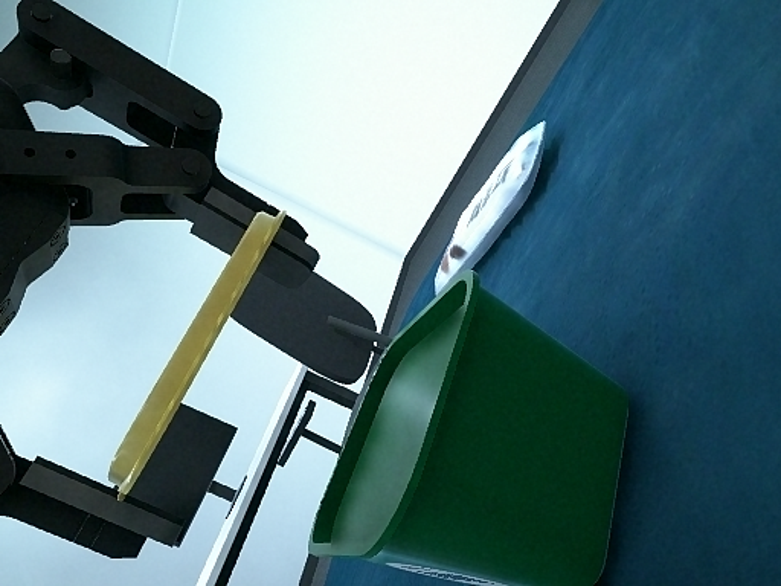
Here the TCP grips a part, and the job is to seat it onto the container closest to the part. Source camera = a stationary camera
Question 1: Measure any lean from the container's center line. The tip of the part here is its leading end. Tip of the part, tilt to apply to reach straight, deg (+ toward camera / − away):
7°
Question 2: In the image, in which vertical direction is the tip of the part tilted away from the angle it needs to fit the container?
Down
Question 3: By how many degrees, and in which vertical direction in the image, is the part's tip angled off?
3° down
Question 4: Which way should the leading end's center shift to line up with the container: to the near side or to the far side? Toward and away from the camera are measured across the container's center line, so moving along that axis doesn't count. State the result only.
Near side
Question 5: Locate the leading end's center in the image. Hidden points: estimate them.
(200, 361)
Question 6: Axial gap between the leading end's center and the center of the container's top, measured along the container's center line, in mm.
52 mm
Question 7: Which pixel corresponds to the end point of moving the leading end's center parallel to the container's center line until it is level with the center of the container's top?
(368, 437)
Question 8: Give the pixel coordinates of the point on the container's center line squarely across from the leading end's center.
(207, 339)
